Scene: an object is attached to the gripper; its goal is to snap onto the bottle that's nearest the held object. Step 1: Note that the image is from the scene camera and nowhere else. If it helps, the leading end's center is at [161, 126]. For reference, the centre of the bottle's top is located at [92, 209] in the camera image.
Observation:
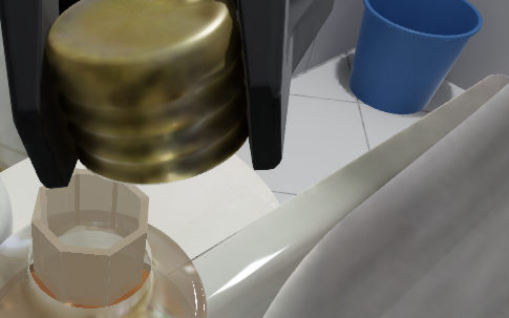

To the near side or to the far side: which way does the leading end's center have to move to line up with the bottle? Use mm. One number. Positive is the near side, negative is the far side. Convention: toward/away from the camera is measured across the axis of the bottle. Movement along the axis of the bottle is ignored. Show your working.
Leading end at [161, 126], bottle at [92, 209]
Gap along the axis ≈ 21.8 mm
Pushed straight on, it lands at [149, 225]
Its miss has a component of 12.3 px to the near side
Scale that way ≈ 4.38 px/mm
Offset = 12.3 / 4.38 = 2.8 mm
Answer: -2.8
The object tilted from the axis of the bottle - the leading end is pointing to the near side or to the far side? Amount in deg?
4° to the near side
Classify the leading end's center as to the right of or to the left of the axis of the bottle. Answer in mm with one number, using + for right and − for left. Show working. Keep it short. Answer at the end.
Leading end at [161, 126], bottle at [92, 209]
Gap along the axis ≈ 21.8 mm
Pushed straight on, it lands at [149, 225]
Its miss has a component of 58.6 px right
Scale that way ≈ 5.87 px/mm
Offset = 58.6 / 5.87 = 10.0 mm
Answer: 10.0
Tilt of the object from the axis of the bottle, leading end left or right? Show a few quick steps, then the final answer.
Leading end at [161, 126]
10 mm back along its center line: [149, 67]
If it were straight, that would be at [168, 69]
The difference has a component of 18.6 px left
At about 7.35 px/mm, that's 18.6 / 7.35 = 2.5 mm
Its tail end leans asin(2.5 / 10) = 14° that way, so its leading end points right
Answer: right
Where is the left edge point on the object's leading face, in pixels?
[74, 138]
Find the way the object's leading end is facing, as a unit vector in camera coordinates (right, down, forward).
[0.20, 0.79, 0.58]
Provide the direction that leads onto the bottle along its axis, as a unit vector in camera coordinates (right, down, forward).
[-0.06, 0.75, 0.66]
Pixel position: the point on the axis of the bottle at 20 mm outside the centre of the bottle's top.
[94, 118]
